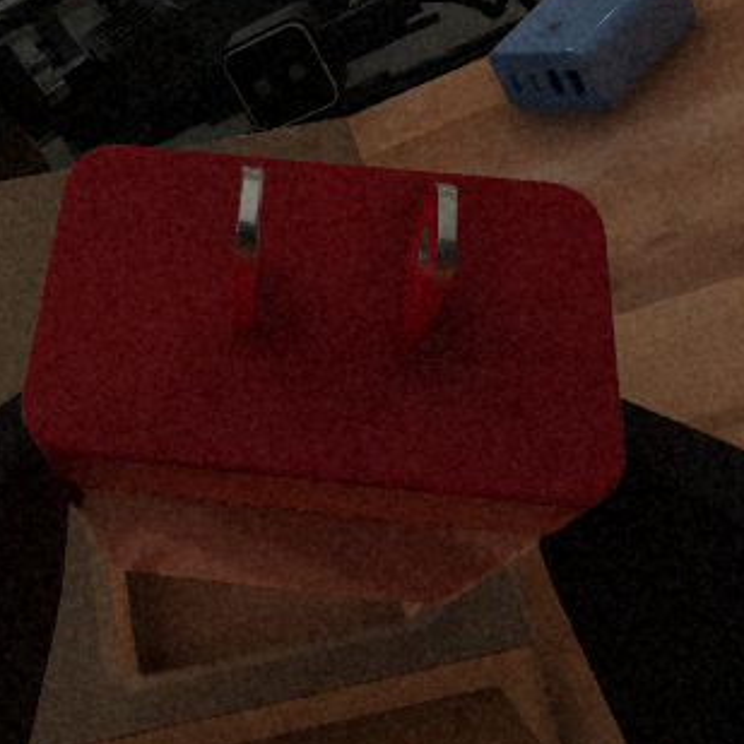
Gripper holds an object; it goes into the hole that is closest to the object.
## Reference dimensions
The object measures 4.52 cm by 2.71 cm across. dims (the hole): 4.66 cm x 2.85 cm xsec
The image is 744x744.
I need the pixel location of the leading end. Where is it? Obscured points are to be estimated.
[285, 476]
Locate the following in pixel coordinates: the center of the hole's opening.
[258, 550]
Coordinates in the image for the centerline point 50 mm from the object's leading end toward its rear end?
[319, 331]
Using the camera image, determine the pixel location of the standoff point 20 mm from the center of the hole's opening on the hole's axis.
[255, 508]
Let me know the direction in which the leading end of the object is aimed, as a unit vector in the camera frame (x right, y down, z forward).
[0.01, 0.48, 0.88]
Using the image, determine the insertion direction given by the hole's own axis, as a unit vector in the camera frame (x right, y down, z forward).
[0.06, 0.57, 0.82]
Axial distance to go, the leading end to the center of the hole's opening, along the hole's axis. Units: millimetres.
35.0 mm
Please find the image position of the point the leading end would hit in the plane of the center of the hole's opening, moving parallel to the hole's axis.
[286, 555]
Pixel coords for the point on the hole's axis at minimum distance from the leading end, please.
[252, 469]
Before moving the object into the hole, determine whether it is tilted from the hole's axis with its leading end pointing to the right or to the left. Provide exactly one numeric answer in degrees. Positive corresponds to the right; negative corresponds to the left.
-3
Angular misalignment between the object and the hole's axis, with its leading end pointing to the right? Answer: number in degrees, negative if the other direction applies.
-3
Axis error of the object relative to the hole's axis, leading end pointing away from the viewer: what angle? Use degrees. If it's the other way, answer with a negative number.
6
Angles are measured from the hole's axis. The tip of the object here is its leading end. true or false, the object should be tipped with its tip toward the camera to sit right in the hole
true
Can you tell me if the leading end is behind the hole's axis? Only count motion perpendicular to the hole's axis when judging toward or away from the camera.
No
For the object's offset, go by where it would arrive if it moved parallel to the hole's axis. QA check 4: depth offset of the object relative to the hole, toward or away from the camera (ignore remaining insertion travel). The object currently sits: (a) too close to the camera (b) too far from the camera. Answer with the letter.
a
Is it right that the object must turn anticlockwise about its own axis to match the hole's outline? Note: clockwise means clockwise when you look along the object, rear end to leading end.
Yes
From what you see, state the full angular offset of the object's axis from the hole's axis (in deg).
7°
